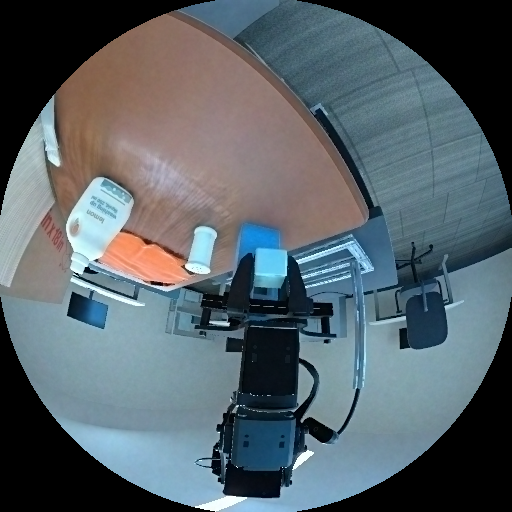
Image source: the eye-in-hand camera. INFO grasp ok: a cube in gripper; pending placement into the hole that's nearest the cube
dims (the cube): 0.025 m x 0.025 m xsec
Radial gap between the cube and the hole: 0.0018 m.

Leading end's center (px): [268, 275]
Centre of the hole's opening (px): [258, 279]
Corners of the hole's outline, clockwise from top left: [245, 263], [272, 268], [271, 295], [241, 291]
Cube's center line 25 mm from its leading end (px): [271, 261]
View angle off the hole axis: 23°
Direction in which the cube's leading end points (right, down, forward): [-0.03, 0.52, 0.86]
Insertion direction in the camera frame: [-0.26, 0.40, 0.88]
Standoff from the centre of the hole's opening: 16.5 mm
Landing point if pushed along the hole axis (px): [262, 280]
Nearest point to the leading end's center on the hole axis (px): [263, 274]
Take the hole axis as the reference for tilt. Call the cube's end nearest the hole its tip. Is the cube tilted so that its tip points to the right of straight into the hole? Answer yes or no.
yes
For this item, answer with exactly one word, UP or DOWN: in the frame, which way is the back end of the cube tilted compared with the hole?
UP
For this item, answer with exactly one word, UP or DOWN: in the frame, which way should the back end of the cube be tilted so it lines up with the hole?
DOWN
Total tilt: 15°
